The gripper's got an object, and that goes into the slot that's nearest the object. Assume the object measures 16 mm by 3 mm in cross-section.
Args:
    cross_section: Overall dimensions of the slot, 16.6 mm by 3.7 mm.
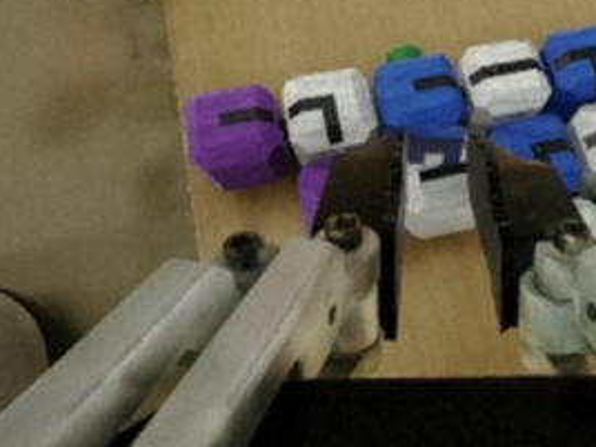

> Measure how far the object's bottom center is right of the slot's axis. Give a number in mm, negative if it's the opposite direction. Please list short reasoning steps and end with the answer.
Bottom at (433, 162), slot at (446, 170)
Gap along the axis ≈ 5.1 mm
Pushed straight in, it lands at (431, 169)
Its miss has a component of 14.1 px left
Scale that way ≈ 3.15 px/mm
Offset = 14.1 / 3.15 = 4.5 mm
So: -4.5
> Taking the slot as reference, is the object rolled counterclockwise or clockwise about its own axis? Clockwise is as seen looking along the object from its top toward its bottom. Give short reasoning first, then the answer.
Across its bottom, its midline runs from (408, 162) to (457, 163)
Matched to the slot, that would run from (409, 168) to (456, 157)
So it's rolled about 14° clockwise
So: Clockwise
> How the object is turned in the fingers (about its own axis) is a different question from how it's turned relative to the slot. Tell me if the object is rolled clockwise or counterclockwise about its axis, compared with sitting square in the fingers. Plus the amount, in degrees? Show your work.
Across its bottom, its midline runs from (408, 162) to (457, 163)
Square in the fingers, that would run from (408, 162) to (457, 163)
So it's rolled about 0°
So: 0 degrees
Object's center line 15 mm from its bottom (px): (434, 143)
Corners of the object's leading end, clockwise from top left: (408, 159), (457, 159), (457, 166), (408, 166)
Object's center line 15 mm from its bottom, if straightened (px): (438, 141)
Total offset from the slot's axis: 4.6 mm
